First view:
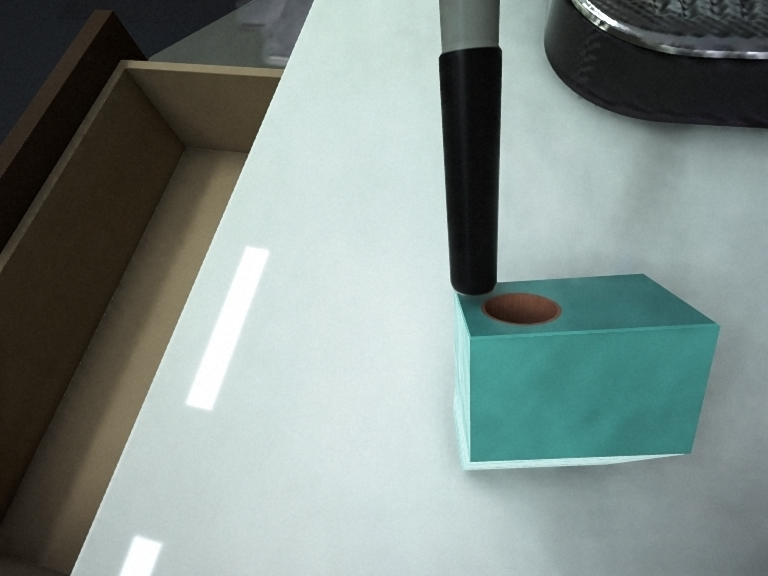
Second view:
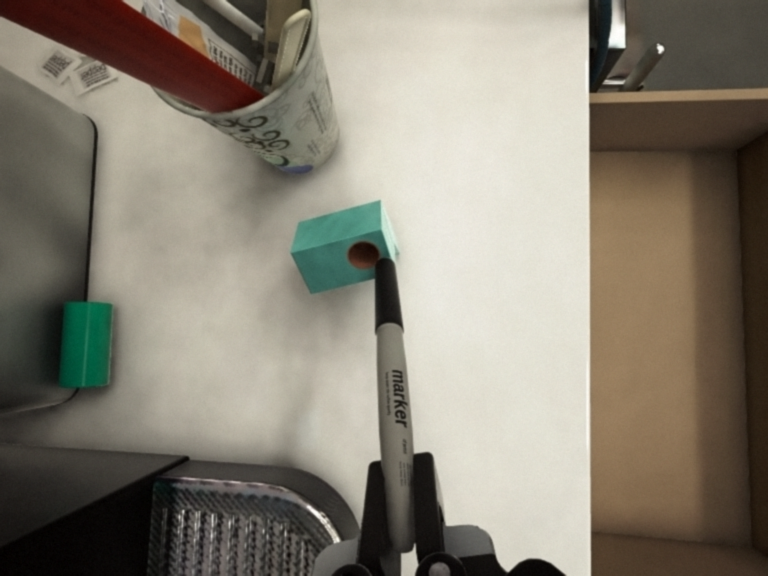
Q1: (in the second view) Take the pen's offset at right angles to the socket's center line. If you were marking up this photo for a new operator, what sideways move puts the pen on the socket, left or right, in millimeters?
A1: Left, 11.1 mm

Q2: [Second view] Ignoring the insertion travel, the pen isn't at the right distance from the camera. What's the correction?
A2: Bring it closer to the camera.

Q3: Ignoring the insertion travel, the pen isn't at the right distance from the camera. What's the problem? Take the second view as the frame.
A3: It's too far from the camera.
